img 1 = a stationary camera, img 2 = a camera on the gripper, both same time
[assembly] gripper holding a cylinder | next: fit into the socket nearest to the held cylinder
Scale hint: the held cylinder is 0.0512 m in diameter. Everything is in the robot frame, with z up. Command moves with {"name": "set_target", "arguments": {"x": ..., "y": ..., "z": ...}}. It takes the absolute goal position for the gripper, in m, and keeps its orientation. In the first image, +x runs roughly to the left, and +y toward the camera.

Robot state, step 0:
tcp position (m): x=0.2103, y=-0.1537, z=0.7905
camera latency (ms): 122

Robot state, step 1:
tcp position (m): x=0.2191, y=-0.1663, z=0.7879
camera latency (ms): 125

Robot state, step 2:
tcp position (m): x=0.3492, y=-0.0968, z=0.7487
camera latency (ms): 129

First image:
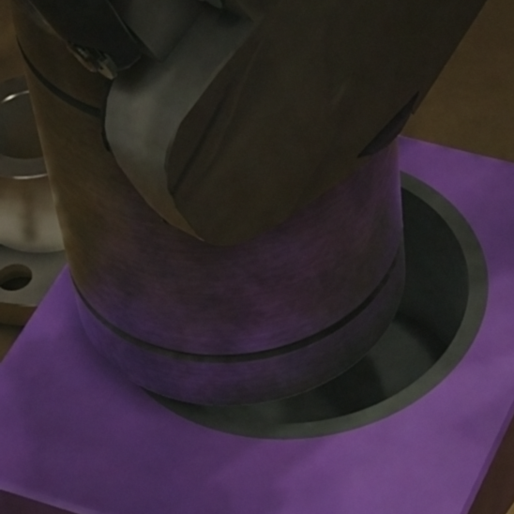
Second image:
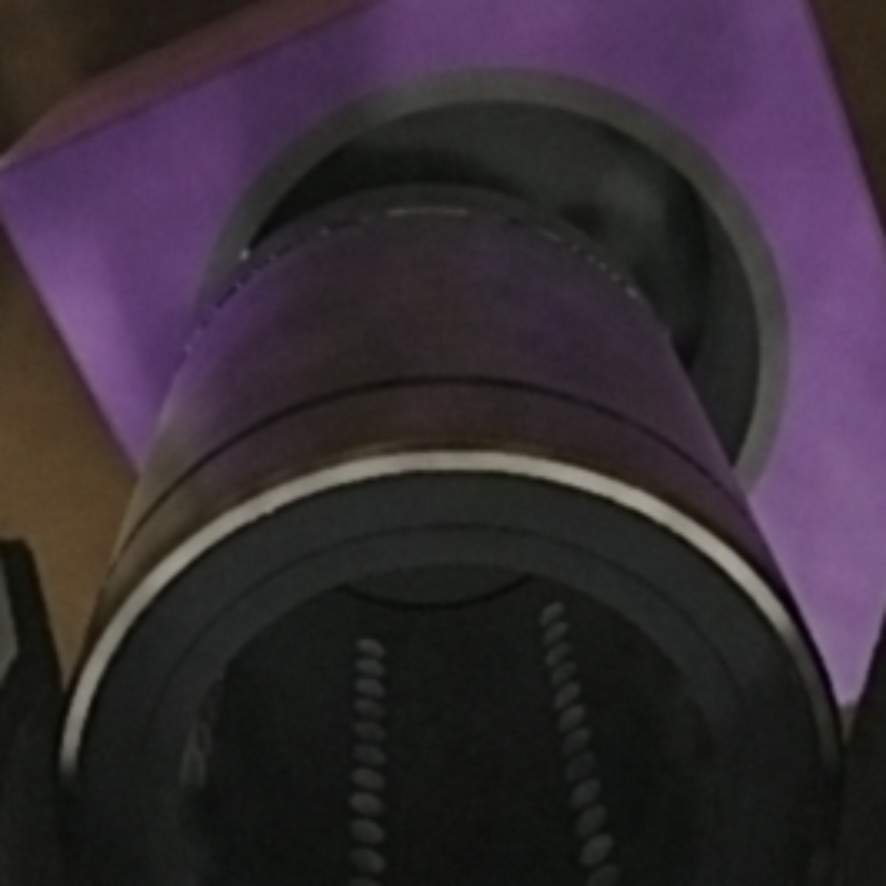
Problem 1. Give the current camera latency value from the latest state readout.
129 ms
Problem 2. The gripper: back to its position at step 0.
{"name": "set_target", "arguments": {"x": 0.2103, "y": -0.1537, "z": 0.7905}}
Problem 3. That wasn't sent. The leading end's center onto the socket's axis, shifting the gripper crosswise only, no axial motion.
{"name": "set_target", "arguments": {"x": 0.3409, "y": -0.0952, "z": 0.7487}}
